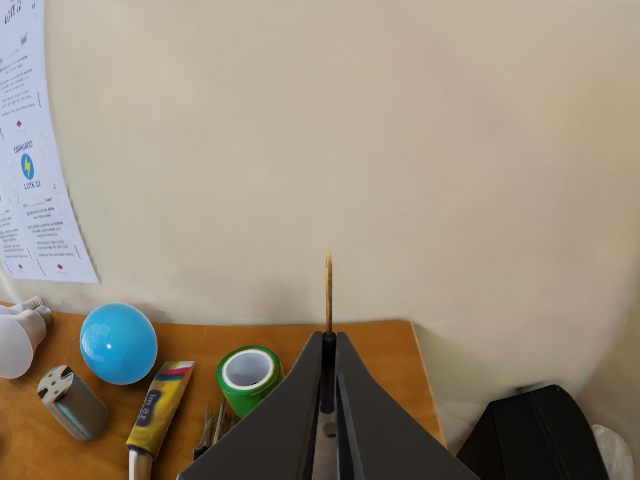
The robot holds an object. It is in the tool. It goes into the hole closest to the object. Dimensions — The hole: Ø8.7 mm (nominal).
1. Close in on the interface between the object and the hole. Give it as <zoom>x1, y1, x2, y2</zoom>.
<zoom>300, 380, 400, 480</zoom>
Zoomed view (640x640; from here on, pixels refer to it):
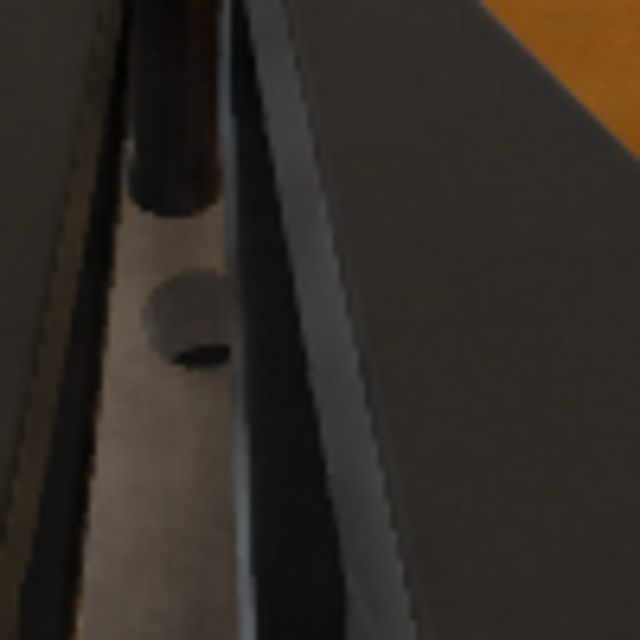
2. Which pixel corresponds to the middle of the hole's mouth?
[199, 318]
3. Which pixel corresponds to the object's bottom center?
[174, 184]
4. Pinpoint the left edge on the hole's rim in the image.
[140, 327]
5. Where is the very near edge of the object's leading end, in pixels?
[181, 224]
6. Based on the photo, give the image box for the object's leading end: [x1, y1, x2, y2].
[123, 146, 225, 224]
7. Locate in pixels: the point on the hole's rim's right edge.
[258, 309]
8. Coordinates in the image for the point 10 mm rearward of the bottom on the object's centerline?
[176, 103]
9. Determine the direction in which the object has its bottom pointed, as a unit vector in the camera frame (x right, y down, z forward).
[0.00, 0.93, 0.37]
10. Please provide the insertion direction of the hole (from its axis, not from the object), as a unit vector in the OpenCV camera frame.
[0.10, 0.89, 0.44]
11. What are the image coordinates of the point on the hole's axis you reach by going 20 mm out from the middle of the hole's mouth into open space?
[178, 190]
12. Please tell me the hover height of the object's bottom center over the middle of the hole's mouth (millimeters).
11.5 mm
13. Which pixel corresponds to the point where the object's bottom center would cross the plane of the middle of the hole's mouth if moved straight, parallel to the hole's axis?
[186, 257]
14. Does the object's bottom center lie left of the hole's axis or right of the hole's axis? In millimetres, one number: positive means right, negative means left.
-0.2
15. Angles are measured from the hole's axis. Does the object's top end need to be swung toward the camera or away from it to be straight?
The top end needs to be swung toward the camera.
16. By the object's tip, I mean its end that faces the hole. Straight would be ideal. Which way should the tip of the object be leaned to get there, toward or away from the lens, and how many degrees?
Away from the lens, 4°
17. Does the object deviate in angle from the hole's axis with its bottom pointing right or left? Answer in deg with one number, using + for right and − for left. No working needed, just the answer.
-6
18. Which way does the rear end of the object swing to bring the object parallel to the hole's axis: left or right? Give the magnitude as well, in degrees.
Left, 6°
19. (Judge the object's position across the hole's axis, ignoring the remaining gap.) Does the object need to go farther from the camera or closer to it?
Closer to the camera, by 5.7 mm.
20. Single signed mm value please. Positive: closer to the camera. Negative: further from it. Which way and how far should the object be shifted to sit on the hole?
5.7
